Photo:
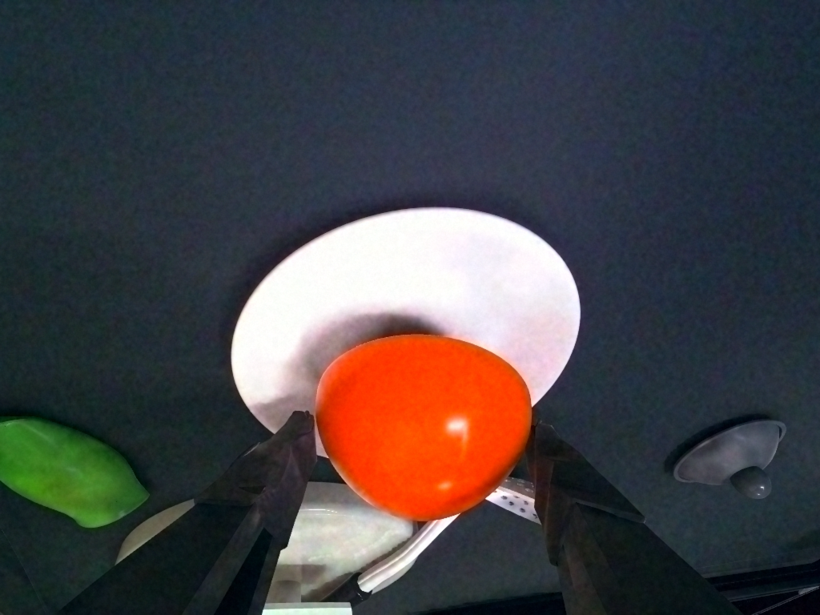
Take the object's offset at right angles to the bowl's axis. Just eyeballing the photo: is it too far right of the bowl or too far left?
It's too far left.
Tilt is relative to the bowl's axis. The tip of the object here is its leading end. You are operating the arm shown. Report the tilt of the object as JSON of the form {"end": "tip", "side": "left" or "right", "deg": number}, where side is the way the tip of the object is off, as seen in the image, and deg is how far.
{"end": "tip", "side": "right", "deg": 14}
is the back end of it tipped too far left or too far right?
left
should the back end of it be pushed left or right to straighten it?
right
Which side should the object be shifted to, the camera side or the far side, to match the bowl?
The camera side, 3.9 mm.
